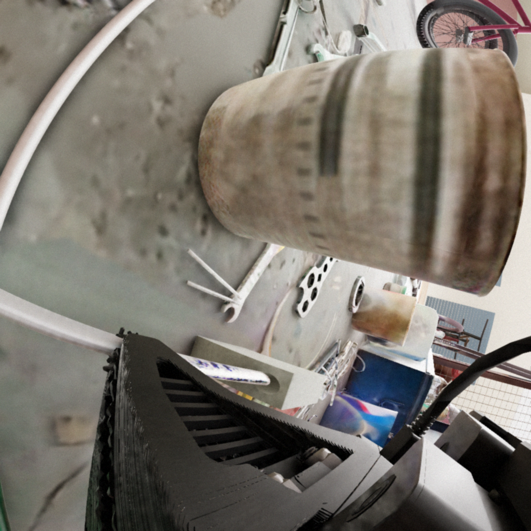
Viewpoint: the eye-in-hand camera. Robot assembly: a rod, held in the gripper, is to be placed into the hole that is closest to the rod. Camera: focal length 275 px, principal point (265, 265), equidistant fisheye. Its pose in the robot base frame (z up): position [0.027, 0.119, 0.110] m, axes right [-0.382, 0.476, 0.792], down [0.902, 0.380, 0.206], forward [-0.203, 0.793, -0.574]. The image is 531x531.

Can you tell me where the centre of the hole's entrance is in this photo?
(265, 382)

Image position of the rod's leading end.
(261, 378)

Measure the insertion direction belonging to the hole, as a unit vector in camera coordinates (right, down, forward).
[0.48, 0.38, 0.79]

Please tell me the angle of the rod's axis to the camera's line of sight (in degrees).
35 degrees

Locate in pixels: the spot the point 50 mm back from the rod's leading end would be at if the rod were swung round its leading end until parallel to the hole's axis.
(197, 371)

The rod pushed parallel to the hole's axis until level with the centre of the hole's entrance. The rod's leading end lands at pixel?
(265, 378)

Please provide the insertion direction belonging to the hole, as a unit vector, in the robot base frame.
[0.00, 1.00, 0.00]

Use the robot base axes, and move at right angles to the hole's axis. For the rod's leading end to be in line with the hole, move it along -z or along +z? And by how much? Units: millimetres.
+z, 1.1 mm

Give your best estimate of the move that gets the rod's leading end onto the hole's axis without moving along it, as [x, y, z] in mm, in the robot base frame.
[2.2, 0.0, 1.1]

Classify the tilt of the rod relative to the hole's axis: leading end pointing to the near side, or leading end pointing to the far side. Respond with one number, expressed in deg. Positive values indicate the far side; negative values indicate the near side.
-5

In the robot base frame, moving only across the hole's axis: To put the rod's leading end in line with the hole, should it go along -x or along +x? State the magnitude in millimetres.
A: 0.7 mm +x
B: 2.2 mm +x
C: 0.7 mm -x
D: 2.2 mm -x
B

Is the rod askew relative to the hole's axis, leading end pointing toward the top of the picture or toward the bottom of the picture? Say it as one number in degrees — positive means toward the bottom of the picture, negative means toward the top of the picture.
3

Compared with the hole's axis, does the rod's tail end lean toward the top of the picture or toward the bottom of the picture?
Up
